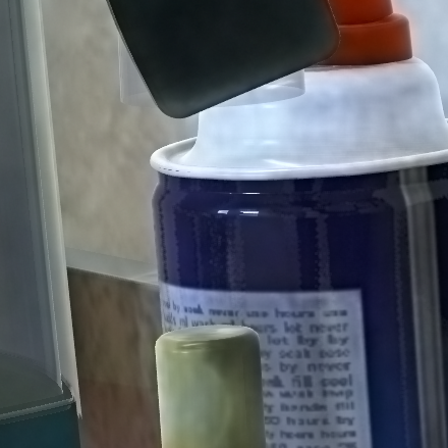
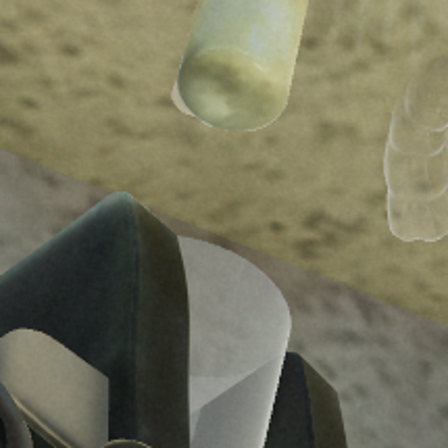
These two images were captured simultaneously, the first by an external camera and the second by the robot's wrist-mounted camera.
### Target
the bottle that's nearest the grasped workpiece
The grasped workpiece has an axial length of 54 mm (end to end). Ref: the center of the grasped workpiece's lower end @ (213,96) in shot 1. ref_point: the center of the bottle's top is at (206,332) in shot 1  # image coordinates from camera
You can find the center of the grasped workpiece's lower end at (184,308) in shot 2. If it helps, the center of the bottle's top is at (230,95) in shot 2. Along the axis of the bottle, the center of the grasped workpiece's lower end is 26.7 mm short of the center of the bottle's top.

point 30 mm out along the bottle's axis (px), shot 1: (186,71)
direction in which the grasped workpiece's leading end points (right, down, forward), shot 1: [0.04, 0.98, 0.21]
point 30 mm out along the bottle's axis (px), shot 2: (179,306)
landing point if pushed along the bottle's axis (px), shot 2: (227,124)
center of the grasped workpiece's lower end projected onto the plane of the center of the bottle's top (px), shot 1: (230,325)
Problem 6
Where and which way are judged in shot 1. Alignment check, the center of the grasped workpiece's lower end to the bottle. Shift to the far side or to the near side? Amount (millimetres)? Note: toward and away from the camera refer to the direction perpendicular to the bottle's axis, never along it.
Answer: near side, 3.3 mm
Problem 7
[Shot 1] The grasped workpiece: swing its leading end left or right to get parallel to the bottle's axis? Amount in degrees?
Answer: right, 1 deg
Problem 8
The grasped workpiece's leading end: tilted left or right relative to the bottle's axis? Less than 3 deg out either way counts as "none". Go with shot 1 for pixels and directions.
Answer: none
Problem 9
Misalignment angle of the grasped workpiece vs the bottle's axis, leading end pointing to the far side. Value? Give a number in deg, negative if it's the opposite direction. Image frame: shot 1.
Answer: 1
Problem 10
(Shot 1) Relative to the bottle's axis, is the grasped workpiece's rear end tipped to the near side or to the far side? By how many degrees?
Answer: near side, 1 deg
